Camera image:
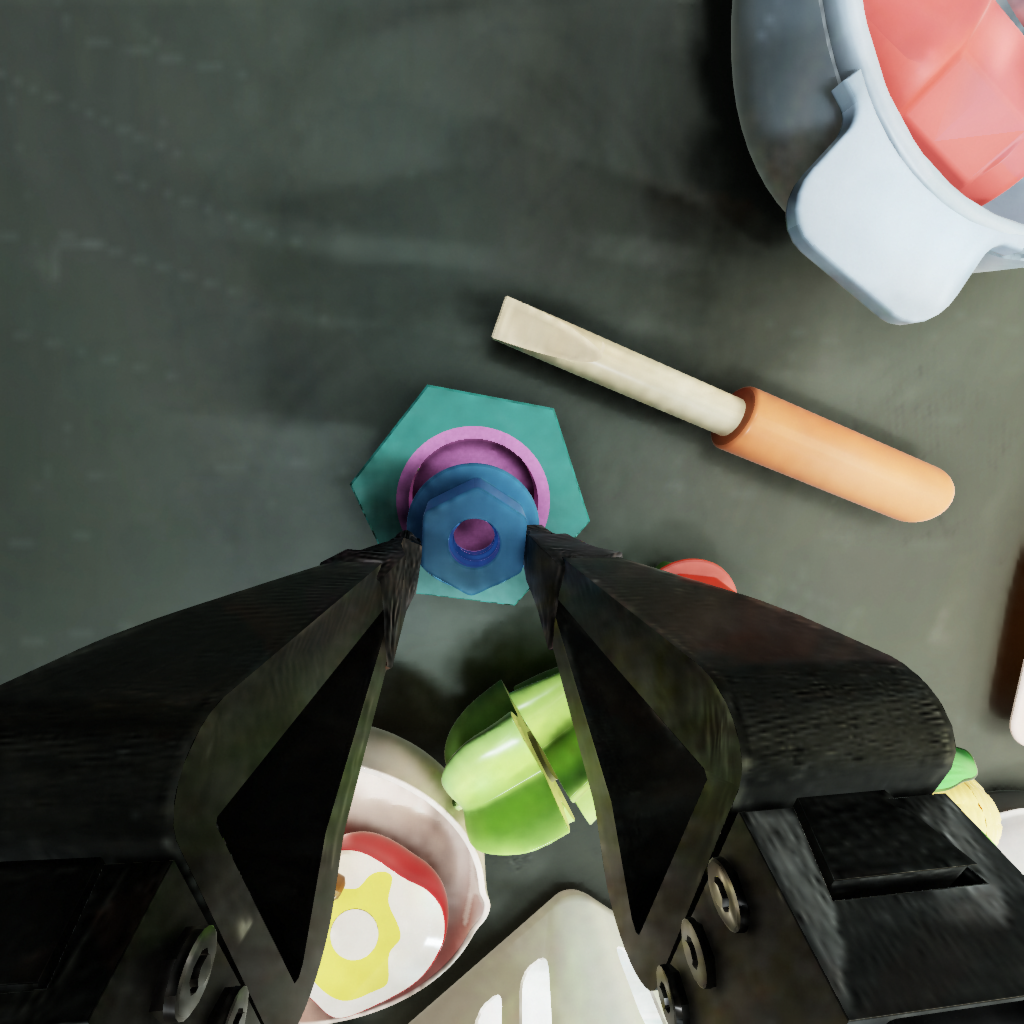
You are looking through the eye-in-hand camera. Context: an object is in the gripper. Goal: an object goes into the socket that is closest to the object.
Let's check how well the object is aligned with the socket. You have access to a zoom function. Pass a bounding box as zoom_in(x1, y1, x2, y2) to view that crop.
zoom_in(380, 320, 680, 620)
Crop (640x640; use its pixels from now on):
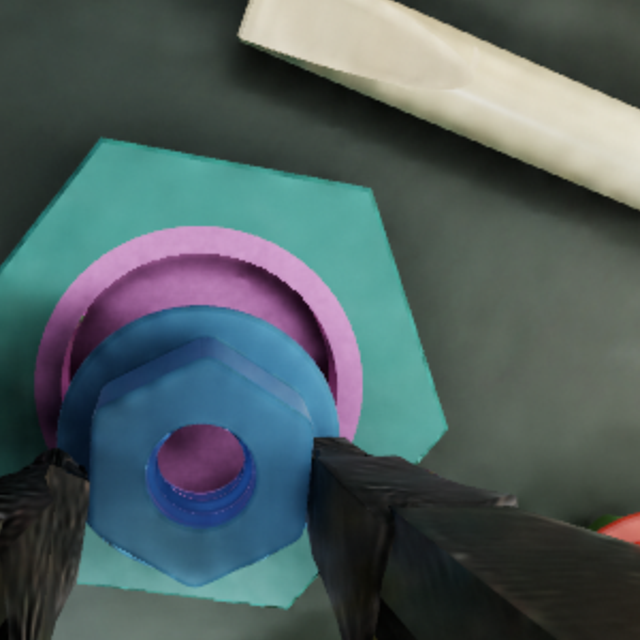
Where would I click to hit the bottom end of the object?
[200, 441]
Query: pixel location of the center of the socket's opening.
[201, 392]
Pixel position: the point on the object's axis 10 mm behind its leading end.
[201, 468]
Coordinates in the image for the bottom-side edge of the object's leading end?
[203, 569]
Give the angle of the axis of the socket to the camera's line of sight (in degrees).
14
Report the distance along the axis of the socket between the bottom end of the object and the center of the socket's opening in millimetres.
Unclear when looking along the axis: probably 1 to 14 mm. A look from the side would settle it.
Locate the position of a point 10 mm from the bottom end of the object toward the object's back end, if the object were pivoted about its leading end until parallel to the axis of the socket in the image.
[201, 466]
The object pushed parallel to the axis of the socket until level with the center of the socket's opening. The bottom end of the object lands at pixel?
[200, 426]
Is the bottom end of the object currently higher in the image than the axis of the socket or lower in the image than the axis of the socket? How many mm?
4.6 mm lower
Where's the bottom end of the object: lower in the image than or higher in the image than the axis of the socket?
Lower
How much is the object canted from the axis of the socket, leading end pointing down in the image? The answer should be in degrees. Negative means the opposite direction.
-1
